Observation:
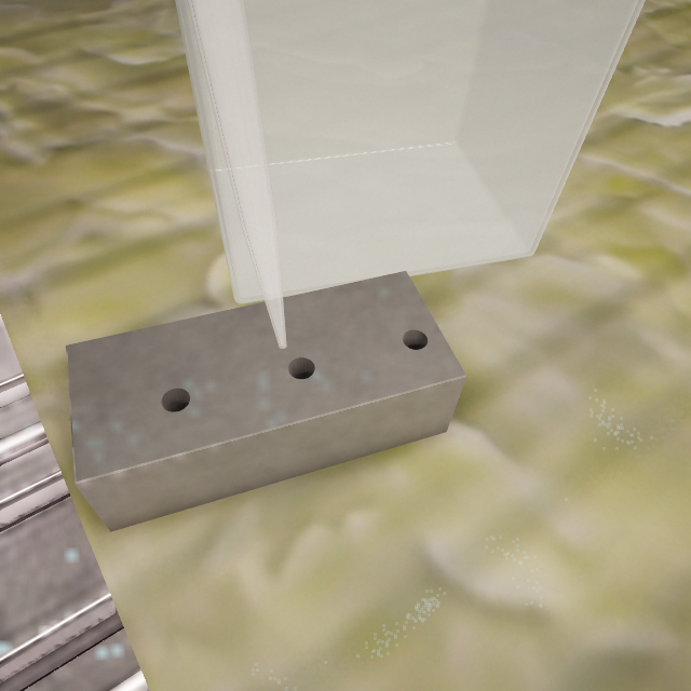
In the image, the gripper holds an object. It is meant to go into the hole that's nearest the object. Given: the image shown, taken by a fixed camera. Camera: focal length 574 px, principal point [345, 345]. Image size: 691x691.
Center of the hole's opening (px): [301, 368]
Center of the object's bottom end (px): [283, 346]
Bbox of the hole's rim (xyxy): [288, 357, 314, 379]
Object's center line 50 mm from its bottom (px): [248, 166]
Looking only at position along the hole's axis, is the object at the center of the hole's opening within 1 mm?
Yes
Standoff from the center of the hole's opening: 0.3 mm
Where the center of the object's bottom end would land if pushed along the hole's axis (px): [283, 347]
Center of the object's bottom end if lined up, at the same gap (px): [301, 367]
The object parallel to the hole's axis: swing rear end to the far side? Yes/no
No
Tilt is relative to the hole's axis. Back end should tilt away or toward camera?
toward
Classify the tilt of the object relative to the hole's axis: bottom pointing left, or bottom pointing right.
Right
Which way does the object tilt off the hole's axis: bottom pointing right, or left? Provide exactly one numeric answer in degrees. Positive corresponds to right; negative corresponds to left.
6.2
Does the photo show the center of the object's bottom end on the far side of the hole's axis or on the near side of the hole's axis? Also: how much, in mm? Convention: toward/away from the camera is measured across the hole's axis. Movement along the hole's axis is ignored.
Far side, 7.3 mm
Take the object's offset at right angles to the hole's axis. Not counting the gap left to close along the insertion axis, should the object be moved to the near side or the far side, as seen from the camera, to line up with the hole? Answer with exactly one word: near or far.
near
